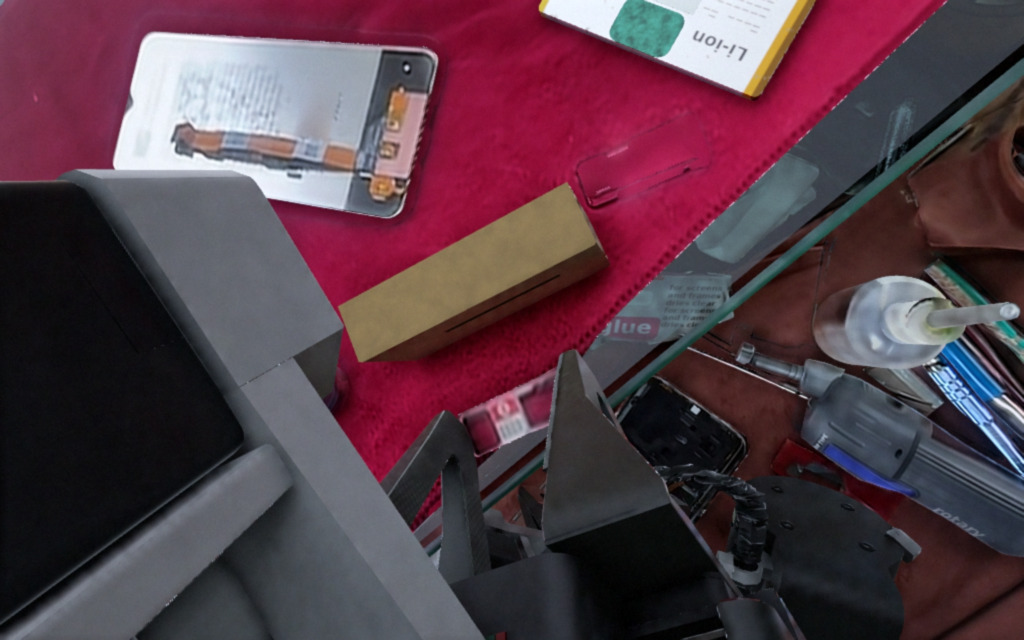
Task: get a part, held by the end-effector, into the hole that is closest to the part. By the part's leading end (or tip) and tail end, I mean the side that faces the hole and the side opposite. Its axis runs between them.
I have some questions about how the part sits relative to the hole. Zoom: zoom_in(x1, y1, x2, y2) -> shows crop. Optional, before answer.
zoom_in(330, 160, 610, 440)
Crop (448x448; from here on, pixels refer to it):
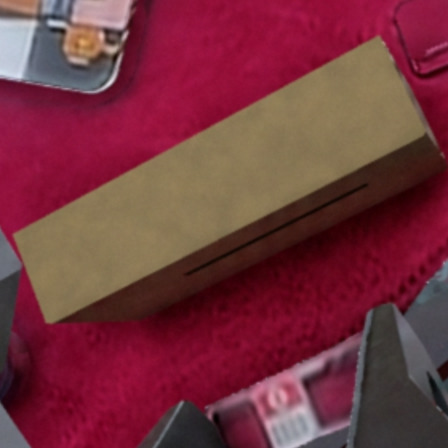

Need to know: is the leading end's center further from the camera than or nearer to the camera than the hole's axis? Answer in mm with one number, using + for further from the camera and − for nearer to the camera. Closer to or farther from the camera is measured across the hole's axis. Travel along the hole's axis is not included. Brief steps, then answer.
Leading end at [291, 363], hole at [273, 231]
Gap along the axis ≈ 27.2 mm
Pushed straight in, it lands at [238, 239]
Its miss has a component of 6.4 px nearer to the camera
Scale that way ≈ 1.02 px/mm
Offset = 6.4 / 1.02 = 6.3 mm
Final answer: -6.3

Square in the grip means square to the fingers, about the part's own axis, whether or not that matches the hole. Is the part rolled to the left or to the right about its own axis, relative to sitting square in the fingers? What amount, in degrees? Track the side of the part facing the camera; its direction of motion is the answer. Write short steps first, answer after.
Across its leading end, its midline runs from [204, 404] to [386, 318]
Square in the fingers, that would run from [204, 404] to [386, 318]
So it's rolled about 0°
Final answer: 0°

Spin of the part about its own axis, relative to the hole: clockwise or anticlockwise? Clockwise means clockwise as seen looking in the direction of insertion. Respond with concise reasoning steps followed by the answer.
Across its leading end, its midline runs from [204, 404] to [386, 318]
Matched to the hole, that would run from [201, 405] to [387, 318]
So it's rolled about 4° anticlockwise
Final answer: anticlockwise
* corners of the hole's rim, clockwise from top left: [181, 275], [366, 182], [369, 185], [187, 275]
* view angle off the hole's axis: 78°
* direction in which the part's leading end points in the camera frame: [-0.41, -0.90, 0.15]
